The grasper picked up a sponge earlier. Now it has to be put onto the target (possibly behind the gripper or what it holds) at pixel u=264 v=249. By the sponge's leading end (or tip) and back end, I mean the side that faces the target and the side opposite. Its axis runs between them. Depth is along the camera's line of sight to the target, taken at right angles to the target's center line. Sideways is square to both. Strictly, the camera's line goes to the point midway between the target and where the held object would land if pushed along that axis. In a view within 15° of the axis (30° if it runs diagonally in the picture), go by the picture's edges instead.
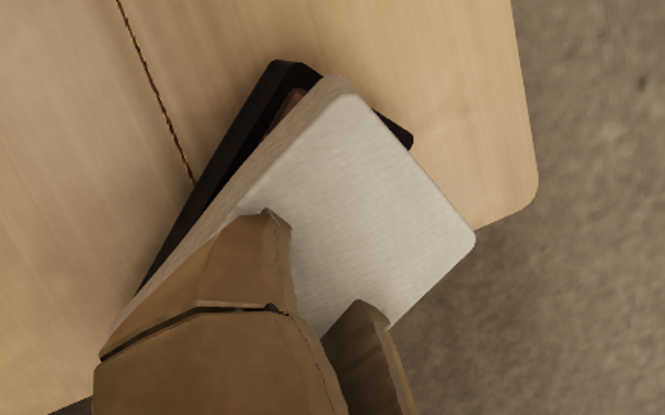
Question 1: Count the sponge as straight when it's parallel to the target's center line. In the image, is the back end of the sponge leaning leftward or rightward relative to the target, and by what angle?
Leftward, 6°
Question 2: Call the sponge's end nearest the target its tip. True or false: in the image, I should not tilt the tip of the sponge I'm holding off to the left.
False
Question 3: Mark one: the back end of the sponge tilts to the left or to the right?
left
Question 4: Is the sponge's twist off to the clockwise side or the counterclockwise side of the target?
clockwise
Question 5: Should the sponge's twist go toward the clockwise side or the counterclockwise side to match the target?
counterclockwise
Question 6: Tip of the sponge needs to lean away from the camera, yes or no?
Yes
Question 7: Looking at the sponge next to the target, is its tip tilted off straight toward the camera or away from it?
Its tip is tilted off toward the camera.
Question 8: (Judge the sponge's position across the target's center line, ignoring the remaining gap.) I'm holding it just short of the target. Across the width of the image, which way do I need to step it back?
To the left.
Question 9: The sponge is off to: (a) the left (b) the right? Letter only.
b
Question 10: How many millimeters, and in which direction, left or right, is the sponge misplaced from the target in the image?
7.2 mm, right
